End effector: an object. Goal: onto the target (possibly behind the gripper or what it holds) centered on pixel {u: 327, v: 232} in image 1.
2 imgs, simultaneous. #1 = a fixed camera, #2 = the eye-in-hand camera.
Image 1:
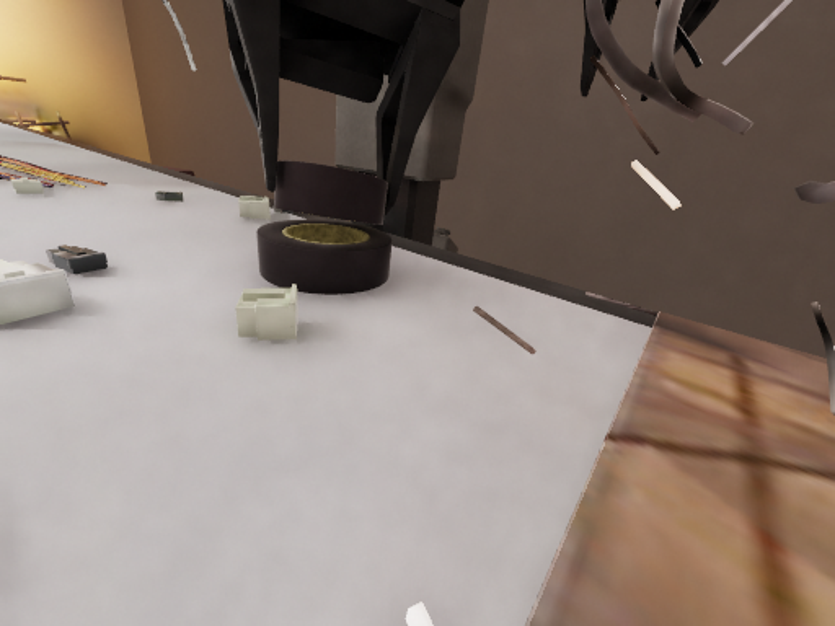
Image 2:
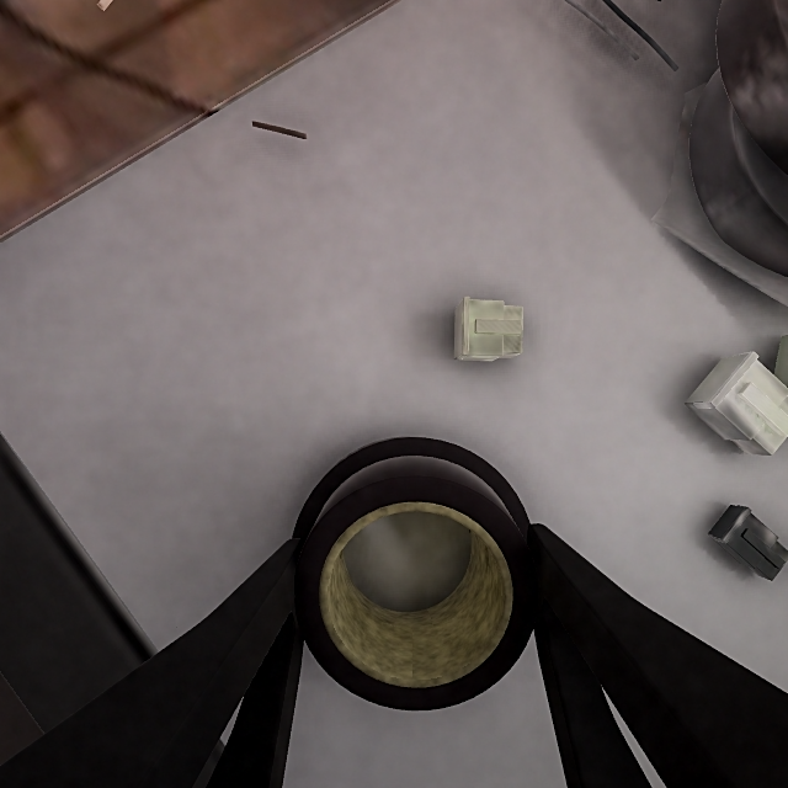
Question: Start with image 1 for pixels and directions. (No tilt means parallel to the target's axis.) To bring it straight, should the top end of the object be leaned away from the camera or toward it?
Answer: Lean it 10.1 degrees toward the camera.

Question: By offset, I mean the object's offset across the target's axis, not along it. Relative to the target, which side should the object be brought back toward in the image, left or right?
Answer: Left

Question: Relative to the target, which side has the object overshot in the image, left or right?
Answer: Right

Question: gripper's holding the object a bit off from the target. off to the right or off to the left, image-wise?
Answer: to the right

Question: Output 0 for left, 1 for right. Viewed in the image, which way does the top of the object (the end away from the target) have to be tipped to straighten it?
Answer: 0

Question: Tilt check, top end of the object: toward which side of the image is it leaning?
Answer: Right

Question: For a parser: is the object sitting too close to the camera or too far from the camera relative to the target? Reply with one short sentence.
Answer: It is too close to the camera.
